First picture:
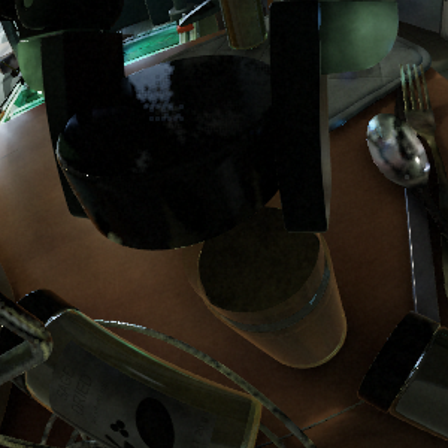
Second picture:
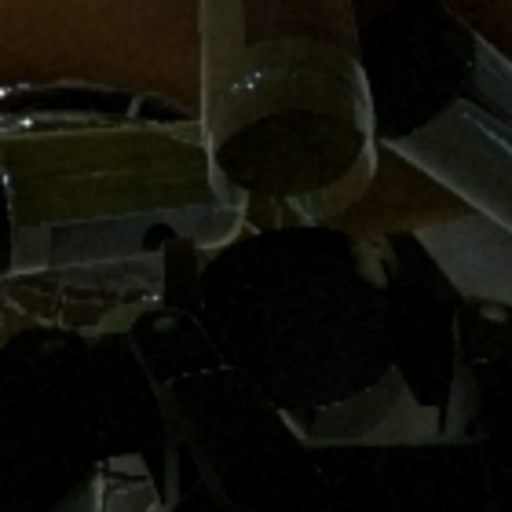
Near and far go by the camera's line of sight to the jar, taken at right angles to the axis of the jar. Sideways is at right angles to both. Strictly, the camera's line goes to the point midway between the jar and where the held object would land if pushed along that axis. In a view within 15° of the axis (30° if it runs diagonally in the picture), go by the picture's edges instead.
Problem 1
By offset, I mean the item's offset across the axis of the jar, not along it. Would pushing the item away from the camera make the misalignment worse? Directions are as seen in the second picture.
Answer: Yes
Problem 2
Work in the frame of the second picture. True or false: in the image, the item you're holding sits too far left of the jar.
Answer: True
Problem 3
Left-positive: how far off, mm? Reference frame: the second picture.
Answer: 3.0 mm
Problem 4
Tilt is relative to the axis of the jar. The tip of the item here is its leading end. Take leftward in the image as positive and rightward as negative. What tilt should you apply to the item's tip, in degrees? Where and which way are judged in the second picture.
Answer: -2.9°
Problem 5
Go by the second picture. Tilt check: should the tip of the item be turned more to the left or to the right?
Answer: right
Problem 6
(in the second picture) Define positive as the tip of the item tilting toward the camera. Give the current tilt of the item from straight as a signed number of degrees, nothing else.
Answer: -9.7
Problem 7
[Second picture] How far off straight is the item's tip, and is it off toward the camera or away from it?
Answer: 9.7°, away from the camera
